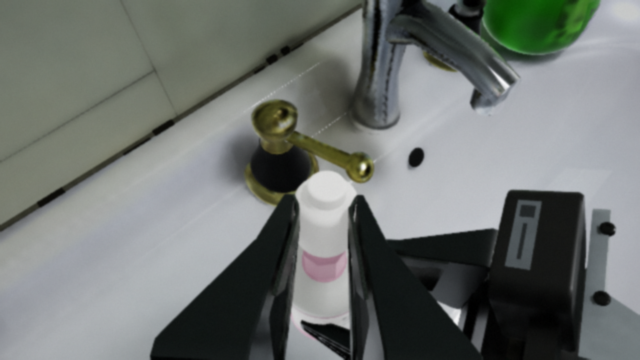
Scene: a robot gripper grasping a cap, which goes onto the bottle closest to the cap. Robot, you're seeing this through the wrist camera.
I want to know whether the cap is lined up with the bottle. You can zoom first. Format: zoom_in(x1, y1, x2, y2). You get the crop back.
zoom_in(250, 150, 370, 270)
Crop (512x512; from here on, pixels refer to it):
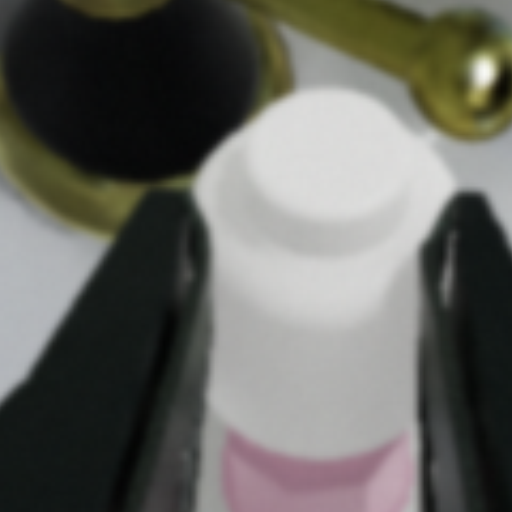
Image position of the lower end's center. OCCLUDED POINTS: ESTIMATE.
[319, 348]
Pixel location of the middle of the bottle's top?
[314, 403]
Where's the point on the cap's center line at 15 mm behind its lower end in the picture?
[323, 253]
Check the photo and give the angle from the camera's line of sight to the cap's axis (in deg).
33
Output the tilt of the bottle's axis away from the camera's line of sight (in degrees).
21
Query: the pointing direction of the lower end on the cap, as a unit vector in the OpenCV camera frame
[-0.01, 0.64, 0.76]
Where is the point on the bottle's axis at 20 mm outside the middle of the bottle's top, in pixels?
[312, 319]
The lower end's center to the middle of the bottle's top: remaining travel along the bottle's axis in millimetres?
5 mm
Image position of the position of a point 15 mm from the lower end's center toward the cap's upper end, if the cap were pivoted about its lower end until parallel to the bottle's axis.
[318, 281]
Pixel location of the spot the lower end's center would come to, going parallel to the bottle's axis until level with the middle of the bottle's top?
[320, 367]
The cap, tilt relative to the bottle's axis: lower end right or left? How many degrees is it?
2° left
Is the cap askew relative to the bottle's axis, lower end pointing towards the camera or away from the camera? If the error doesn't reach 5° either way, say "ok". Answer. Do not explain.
towards
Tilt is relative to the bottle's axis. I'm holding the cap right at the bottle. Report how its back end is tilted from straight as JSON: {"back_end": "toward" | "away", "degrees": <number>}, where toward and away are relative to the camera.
{"back_end": "away", "degrees": 11}
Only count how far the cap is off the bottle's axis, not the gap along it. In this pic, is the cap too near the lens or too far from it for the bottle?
Too far
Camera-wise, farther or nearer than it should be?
Farther
